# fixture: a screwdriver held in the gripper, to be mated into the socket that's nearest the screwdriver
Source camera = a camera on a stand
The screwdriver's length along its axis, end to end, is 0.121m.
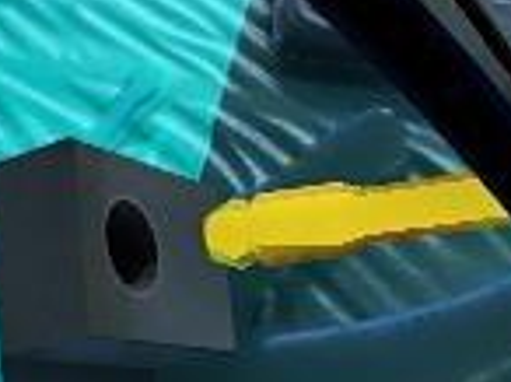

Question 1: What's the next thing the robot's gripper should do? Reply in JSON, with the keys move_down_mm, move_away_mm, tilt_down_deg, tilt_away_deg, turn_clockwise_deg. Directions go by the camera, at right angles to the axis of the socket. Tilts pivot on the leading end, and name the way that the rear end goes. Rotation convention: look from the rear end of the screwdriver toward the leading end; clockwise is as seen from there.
{"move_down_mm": -1.5, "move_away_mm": -4.4, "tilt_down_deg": -7, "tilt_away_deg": -12, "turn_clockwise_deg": 0}

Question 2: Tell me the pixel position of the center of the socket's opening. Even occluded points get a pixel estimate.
(132, 246)

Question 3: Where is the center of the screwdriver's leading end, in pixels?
(211, 237)

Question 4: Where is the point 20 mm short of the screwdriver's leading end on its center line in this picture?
(358, 217)

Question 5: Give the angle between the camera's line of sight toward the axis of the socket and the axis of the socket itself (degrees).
56

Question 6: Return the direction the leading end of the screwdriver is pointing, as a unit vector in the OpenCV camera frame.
[-0.96, 0.14, 0.23]

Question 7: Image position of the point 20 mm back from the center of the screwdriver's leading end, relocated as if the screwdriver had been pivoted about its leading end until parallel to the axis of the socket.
(345, 202)

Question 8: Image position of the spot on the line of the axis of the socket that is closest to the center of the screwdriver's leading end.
(192, 230)

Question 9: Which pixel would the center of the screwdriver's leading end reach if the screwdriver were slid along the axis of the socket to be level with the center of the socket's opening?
(152, 252)
